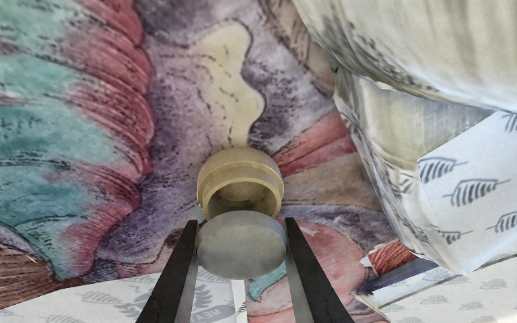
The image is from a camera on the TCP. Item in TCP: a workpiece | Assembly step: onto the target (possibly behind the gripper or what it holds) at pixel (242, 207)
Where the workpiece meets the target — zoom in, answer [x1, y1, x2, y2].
[150, 130, 340, 320]
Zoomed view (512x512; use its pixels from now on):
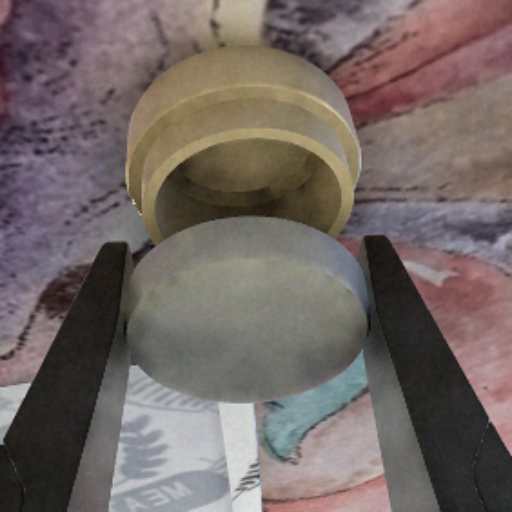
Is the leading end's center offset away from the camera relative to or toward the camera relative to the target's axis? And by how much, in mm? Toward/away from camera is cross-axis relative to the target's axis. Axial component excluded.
Away, 16.3 mm
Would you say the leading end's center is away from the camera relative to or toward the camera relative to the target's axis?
Away
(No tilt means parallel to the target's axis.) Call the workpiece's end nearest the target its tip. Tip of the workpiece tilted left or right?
Right
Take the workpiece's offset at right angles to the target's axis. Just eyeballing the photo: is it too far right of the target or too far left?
It's too far left.
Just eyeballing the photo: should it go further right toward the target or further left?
It should go further right.
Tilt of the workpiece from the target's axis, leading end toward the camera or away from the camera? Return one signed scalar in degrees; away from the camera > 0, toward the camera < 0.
0.6
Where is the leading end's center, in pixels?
(247, 295)
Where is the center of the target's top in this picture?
(249, 208)
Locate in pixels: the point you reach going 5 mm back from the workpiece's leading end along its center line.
(248, 321)
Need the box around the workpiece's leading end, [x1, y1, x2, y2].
[128, 214, 364, 363]
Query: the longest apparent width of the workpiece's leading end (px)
237 px
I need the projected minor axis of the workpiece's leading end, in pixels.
149 px
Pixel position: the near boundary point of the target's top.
(241, 127)
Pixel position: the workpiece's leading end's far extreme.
(254, 363)
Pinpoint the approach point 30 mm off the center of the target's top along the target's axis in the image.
(268, 379)
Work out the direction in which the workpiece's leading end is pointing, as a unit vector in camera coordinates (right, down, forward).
[-0.06, -0.61, 0.79]
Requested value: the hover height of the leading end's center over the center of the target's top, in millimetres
4.4 mm
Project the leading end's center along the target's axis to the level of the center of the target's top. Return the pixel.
(245, 274)
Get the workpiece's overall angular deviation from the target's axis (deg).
3.5 deg
